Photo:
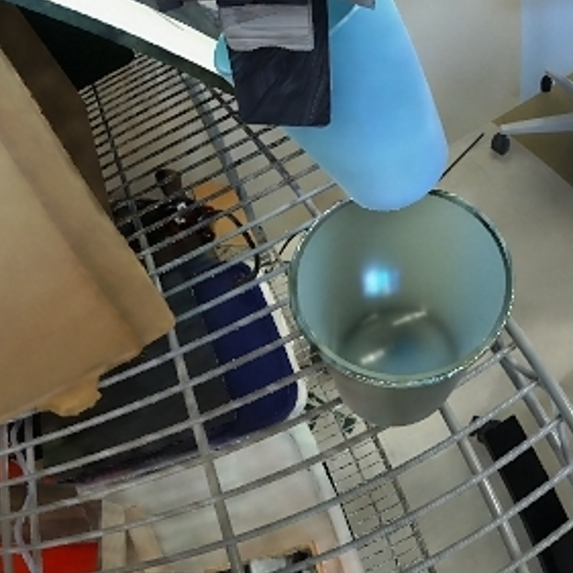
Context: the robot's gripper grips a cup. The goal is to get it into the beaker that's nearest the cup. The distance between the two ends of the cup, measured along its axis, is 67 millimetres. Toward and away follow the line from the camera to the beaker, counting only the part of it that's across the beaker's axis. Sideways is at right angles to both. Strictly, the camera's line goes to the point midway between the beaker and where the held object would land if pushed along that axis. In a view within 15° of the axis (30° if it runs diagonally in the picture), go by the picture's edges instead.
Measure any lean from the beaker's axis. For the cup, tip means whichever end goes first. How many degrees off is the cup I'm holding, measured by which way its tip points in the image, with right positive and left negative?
18°
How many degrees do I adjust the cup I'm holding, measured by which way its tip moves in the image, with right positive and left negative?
-18°
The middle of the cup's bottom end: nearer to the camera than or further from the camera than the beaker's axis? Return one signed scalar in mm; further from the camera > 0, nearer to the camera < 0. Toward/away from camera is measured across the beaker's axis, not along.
36
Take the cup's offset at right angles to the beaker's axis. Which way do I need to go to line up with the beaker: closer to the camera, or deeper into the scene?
Closer to the camera.
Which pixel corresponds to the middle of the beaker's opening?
[401, 269]
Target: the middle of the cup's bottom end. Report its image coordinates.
[396, 164]
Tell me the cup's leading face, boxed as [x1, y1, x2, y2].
[346, 121, 449, 212]
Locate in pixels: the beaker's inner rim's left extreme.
[292, 268]
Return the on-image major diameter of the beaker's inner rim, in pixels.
220 px
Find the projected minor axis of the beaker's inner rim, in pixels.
192 px
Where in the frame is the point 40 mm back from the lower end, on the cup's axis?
[344, 76]
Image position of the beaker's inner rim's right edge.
[510, 270]
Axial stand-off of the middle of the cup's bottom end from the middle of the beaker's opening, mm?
11 mm
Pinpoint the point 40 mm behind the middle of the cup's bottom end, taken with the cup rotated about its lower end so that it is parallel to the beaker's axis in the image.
[383, 60]
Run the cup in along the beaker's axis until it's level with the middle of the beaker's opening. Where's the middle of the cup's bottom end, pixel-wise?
[397, 187]
